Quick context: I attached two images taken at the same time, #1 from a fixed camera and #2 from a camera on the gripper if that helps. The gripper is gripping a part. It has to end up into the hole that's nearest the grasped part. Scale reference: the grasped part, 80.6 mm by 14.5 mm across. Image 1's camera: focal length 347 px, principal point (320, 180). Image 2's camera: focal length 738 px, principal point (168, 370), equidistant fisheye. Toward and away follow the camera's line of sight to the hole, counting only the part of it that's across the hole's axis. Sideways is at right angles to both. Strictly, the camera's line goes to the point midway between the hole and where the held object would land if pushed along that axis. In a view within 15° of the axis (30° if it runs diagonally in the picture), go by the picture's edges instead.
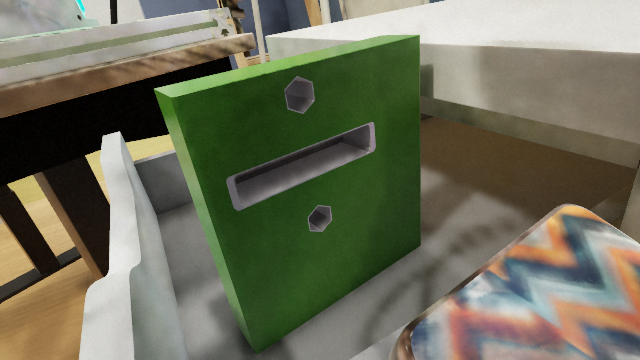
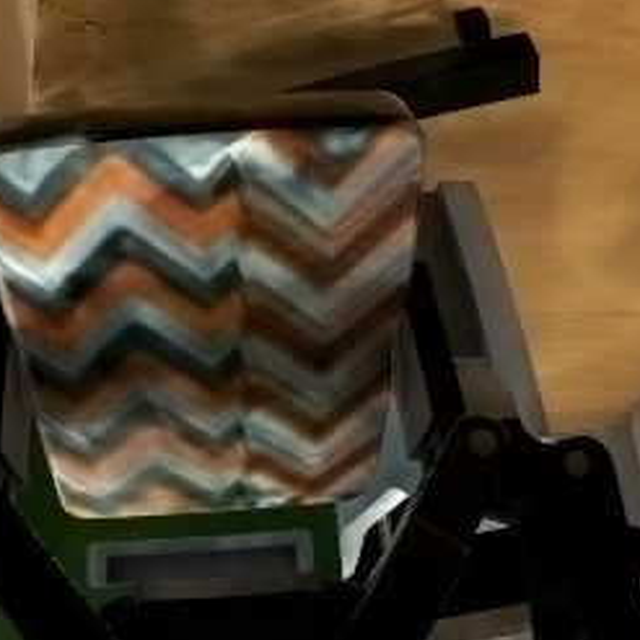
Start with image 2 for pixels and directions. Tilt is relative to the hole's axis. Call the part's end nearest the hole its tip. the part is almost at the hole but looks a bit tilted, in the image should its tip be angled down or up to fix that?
its tip should be angled up.

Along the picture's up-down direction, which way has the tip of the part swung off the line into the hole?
Downward

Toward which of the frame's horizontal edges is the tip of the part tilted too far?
Toward the bottom edge

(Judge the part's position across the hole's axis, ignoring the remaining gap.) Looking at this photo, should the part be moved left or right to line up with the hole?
It should be moved left.
